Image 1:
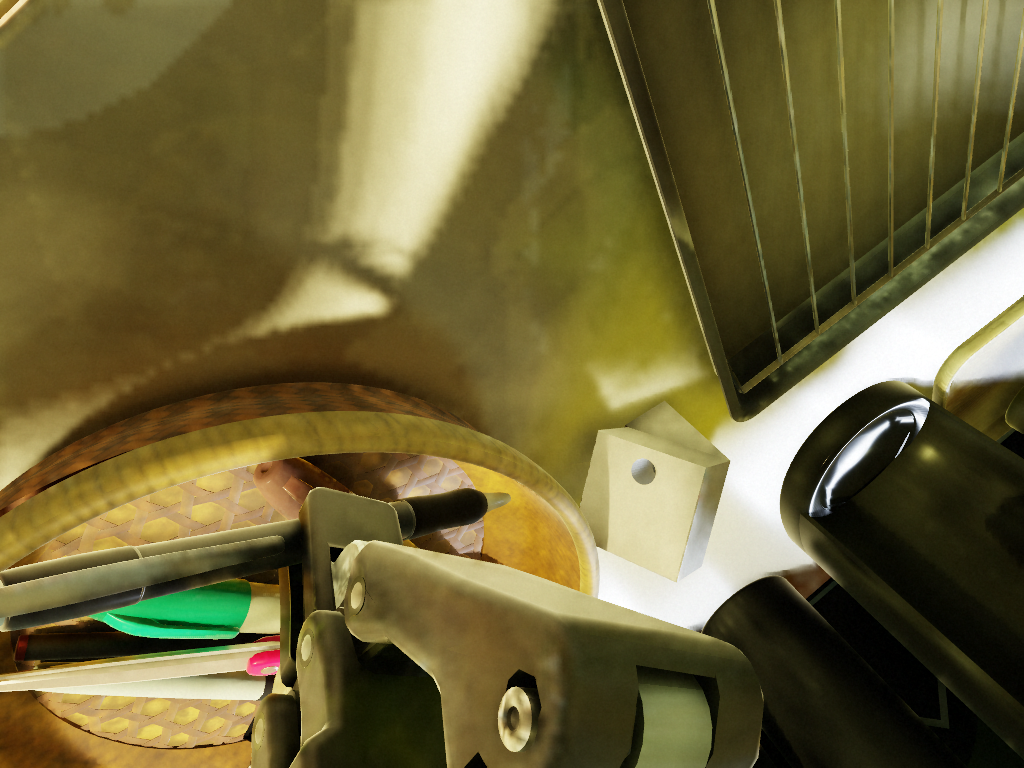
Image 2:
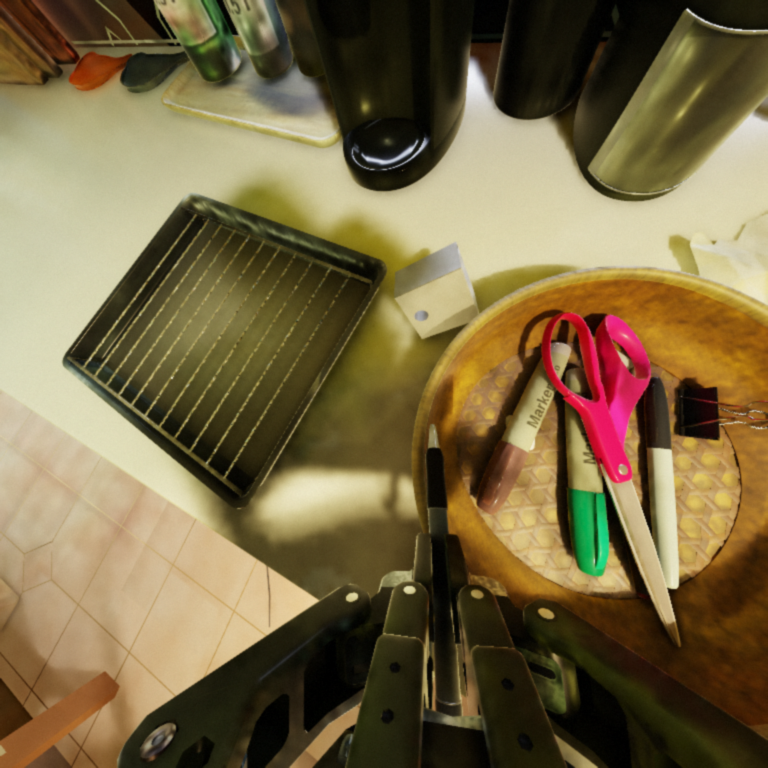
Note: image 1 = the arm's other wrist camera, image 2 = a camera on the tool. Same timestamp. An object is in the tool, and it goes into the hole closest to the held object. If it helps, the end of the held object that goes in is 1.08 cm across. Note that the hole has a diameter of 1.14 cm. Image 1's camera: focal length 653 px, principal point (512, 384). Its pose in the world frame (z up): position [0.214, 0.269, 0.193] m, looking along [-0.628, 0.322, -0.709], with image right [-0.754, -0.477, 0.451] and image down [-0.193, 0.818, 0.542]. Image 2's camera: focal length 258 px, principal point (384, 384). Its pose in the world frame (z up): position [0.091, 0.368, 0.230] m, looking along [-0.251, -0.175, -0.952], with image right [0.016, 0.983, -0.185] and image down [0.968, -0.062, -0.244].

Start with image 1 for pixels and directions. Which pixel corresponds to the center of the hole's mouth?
(643, 471)
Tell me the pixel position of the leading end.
(507, 497)
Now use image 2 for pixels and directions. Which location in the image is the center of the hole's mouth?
(421, 315)
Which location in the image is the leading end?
(432, 424)
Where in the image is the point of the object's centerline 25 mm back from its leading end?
(434, 464)
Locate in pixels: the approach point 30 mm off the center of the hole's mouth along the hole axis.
(422, 343)
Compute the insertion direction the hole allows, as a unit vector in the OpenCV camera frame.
[0.04, -0.84, 0.54]
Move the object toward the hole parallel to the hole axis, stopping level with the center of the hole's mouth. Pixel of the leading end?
(425, 320)
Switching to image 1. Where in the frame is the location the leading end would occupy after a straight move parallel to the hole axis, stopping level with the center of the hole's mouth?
(629, 469)
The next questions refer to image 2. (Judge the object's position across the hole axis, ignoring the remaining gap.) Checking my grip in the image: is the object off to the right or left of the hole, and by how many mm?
Right, 3.5 mm
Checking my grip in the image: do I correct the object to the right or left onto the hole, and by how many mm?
Left, 3.5 mm
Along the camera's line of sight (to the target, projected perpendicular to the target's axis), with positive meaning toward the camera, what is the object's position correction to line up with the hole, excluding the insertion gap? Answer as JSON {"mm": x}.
{"mm": 5.3}
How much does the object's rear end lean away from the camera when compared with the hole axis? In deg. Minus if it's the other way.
1
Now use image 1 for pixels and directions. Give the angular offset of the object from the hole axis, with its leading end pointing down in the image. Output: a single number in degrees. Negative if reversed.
1
